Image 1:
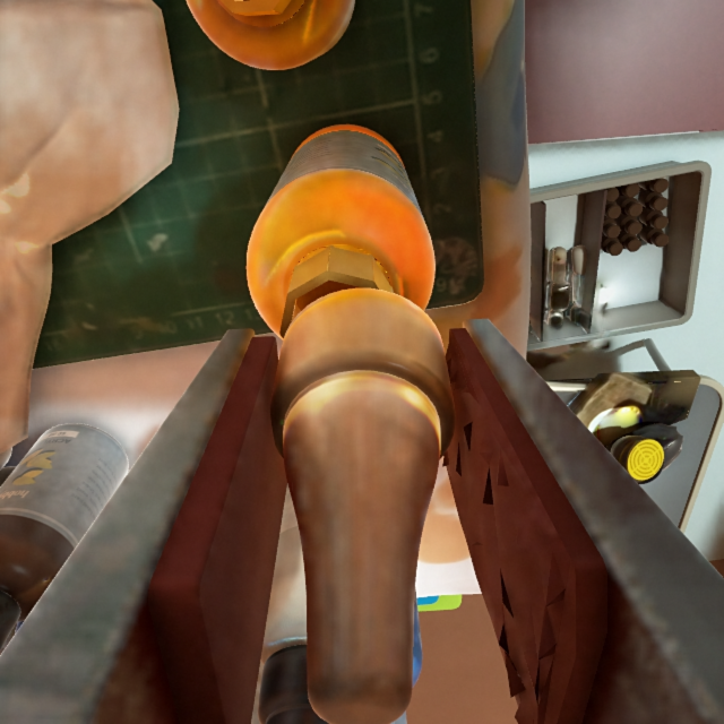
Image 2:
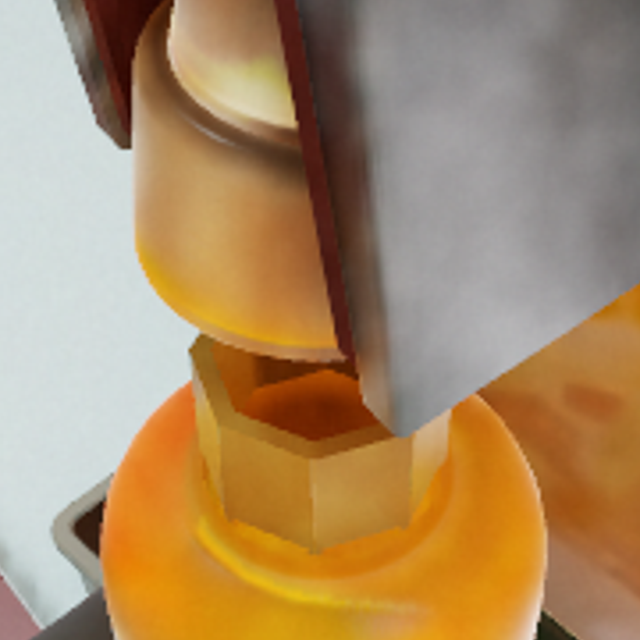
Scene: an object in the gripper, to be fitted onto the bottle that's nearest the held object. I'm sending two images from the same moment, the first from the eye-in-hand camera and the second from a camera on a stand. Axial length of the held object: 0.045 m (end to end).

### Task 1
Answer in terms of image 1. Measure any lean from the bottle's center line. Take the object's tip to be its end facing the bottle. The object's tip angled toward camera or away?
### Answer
toward

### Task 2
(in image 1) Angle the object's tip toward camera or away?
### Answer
away

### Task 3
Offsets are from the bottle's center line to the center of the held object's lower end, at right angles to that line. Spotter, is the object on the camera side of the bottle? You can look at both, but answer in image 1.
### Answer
No

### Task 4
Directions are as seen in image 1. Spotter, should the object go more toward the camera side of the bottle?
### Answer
Yes

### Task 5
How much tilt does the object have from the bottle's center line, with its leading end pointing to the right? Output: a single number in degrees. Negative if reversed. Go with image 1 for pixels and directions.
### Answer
1
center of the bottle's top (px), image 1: (337, 325)
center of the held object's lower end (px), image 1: (362, 359)
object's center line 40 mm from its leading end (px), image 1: (360, 646)
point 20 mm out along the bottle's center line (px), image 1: (332, 402)
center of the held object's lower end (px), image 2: (308, 235)
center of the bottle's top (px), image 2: (320, 353)
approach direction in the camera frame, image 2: [0.04, 0.64, 0.77]
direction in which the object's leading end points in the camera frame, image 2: [-0.03, 0.66, 0.75]
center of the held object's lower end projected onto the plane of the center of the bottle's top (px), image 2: (309, 311)
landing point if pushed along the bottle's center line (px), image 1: (362, 334)
